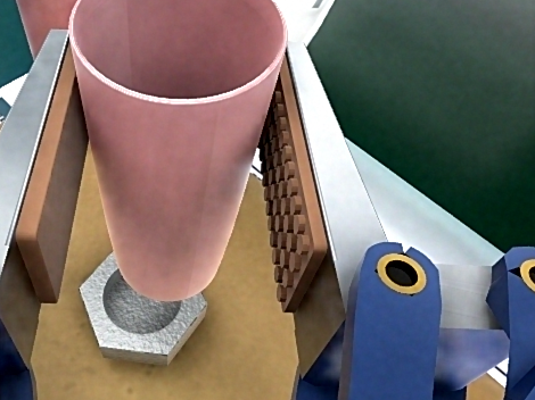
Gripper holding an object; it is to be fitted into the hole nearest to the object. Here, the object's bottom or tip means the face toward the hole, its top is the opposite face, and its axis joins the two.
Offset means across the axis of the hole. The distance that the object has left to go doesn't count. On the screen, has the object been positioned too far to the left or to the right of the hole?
It has been positioned too far to the right.
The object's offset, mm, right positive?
11.1 mm
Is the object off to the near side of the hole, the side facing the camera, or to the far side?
near
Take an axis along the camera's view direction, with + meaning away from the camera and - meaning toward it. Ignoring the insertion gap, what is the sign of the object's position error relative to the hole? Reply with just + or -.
-
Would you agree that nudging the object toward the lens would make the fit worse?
Yes
